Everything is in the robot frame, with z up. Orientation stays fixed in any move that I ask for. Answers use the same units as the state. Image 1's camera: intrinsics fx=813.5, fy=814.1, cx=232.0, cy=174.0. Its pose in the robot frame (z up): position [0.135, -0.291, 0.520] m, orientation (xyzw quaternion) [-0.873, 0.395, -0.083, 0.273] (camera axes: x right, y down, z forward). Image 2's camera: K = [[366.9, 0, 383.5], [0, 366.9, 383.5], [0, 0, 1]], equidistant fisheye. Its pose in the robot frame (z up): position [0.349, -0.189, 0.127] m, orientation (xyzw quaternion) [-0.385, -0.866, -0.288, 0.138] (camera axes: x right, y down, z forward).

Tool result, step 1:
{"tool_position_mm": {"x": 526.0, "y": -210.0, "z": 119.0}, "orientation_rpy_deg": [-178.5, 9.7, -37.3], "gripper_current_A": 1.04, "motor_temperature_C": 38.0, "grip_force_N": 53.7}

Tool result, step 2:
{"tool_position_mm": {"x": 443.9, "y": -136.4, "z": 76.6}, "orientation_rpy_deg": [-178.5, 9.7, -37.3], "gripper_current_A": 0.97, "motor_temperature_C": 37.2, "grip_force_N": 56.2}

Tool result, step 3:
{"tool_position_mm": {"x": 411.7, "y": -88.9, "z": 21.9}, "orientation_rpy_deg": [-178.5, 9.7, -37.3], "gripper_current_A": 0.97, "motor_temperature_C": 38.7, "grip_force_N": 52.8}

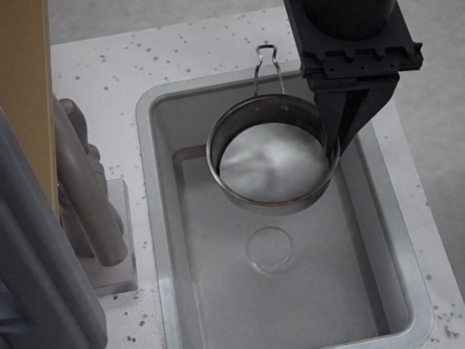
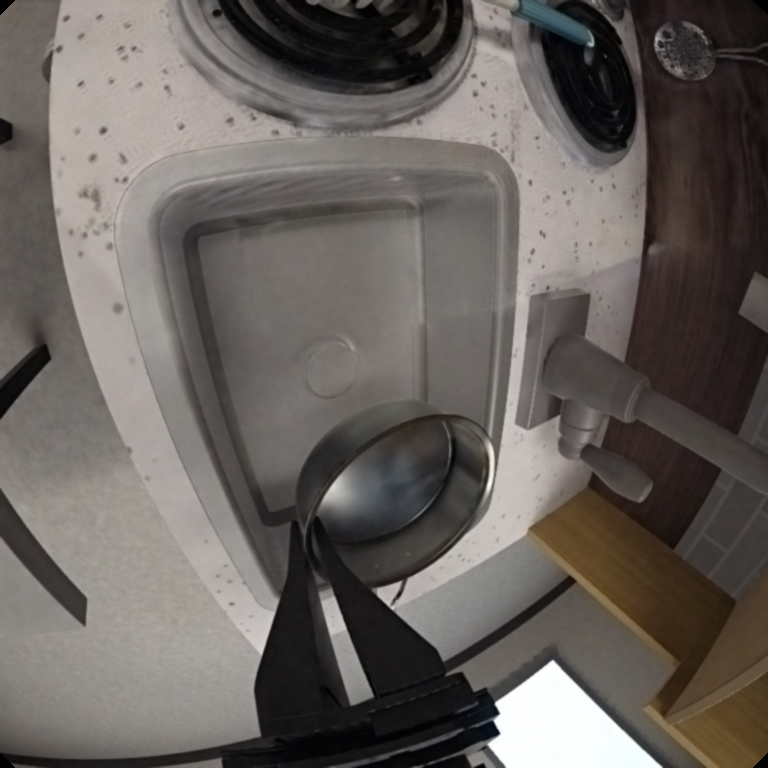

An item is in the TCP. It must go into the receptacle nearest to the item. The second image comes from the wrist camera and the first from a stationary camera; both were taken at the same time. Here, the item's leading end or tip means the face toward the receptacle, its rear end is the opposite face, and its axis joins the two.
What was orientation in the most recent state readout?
[-178.5, 9.7, -37.3]
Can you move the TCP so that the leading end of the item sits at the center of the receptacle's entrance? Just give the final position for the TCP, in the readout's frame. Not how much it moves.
{"x": 394.0, "y": -98.6, "z": 4.3}
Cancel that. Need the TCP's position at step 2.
{"x": 443.9, "y": -136.4, "z": 76.6}
